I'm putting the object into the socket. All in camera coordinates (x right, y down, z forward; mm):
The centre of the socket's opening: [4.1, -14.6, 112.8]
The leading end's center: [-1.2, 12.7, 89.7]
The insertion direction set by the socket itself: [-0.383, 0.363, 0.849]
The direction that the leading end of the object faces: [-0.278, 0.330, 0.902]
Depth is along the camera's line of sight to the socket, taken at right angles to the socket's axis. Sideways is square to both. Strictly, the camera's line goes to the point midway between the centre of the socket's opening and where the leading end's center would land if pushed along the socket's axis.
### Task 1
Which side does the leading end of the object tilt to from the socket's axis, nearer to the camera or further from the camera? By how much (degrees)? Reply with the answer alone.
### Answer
6° further

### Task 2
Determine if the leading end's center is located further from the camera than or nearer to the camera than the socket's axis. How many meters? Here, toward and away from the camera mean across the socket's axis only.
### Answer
0.0314 m nearer

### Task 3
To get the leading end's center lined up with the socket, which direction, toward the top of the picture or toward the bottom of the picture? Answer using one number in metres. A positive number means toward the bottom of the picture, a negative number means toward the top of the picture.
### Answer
-0.0162
